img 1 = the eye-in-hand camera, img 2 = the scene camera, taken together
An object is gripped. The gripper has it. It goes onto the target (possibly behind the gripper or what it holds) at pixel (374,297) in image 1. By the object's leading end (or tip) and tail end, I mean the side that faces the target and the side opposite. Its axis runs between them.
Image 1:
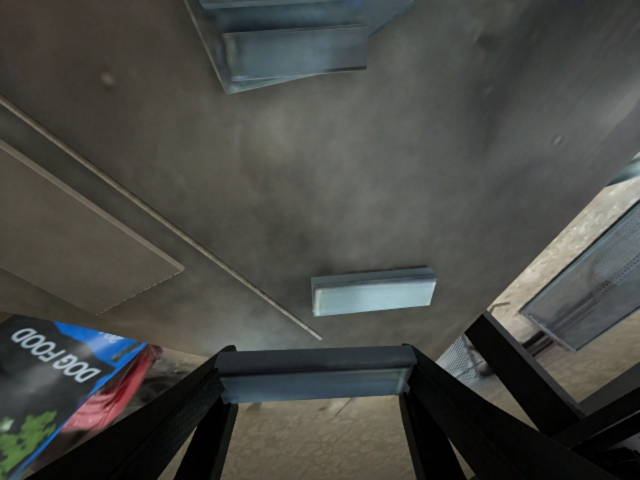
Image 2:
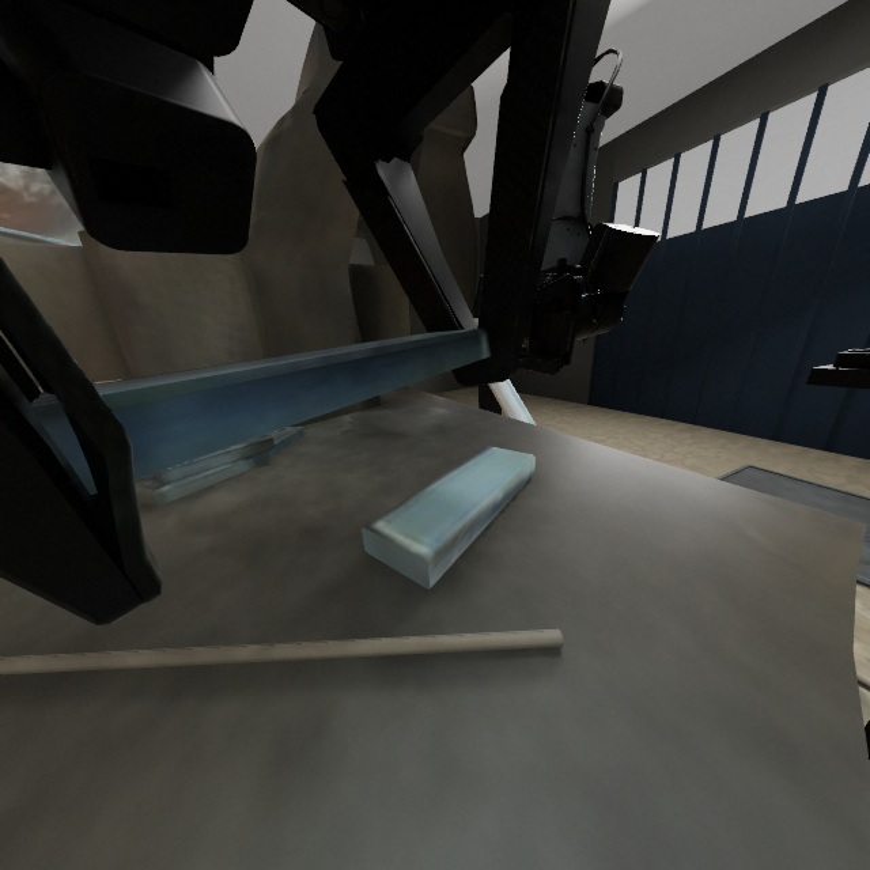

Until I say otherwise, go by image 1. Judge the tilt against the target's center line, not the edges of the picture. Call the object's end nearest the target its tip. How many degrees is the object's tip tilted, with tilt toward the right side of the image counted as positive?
4.1°
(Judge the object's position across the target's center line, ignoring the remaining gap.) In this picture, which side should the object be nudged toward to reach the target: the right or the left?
It should be nudged toward the right.
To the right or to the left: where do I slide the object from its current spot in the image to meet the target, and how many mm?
To the right, 30.0 mm
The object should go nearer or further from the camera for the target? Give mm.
Further, 9.2 mm.
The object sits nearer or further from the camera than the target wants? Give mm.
Nearer, 9.2 mm.
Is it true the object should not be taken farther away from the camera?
No
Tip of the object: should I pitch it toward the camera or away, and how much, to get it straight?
Toward, 1.6°
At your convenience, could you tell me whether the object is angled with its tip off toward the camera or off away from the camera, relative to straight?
Away
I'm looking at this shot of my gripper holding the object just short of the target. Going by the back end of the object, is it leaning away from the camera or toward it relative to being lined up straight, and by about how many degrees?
Toward the camera, 1.6°
